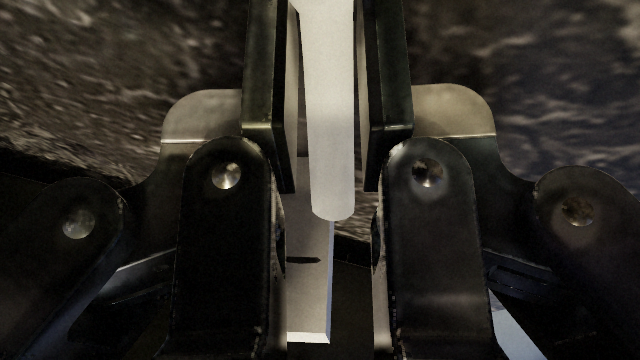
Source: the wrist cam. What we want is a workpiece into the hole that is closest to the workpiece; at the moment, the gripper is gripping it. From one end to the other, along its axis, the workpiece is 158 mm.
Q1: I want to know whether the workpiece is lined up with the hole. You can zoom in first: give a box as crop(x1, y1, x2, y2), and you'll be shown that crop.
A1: crop(270, 120, 430, 280)
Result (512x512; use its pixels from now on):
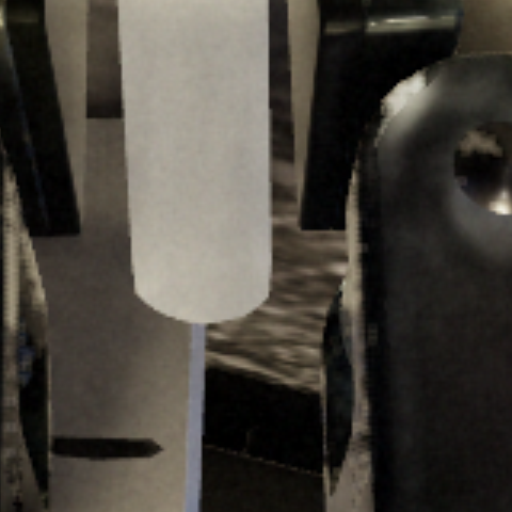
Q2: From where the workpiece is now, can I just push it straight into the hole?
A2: Not yet. Swing the workpiece's tail end 8° toward the bottom of the picture, pivoting on its leading end. Move the workpiece 14.5 mm to the left and 2.2 mm toward the bottom of the picture. Then guide it straight in.
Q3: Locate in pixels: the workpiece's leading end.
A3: (204, 317)
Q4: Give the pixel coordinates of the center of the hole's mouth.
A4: (98, 448)
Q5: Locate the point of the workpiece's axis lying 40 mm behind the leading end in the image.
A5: (184, 78)
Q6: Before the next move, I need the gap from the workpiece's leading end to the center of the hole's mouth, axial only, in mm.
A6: 43.0 mm
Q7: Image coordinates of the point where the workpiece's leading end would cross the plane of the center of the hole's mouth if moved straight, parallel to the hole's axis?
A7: (216, 429)
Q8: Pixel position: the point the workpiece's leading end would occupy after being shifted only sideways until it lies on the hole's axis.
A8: (55, 341)
